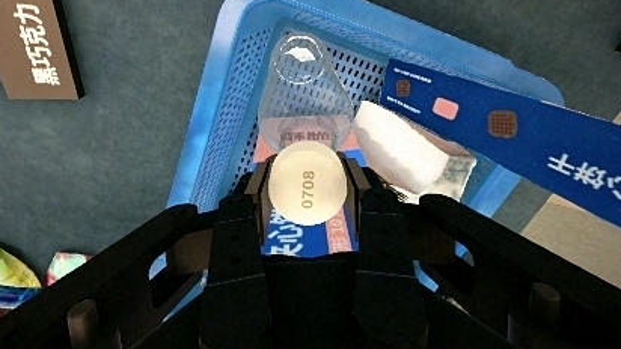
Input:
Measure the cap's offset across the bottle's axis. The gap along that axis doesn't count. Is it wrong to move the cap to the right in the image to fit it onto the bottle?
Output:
No
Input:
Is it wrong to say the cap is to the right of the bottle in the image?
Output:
Yes
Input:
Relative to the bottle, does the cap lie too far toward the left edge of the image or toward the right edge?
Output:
It lies too far toward the left edge.
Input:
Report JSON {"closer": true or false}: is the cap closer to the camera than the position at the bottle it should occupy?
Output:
{"closer": false}
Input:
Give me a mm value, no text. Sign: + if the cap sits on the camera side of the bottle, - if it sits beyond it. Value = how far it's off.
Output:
-9.6
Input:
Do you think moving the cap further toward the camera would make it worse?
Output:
No
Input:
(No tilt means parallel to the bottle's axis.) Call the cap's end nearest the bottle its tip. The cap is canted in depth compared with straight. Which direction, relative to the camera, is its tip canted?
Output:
Away from the camera
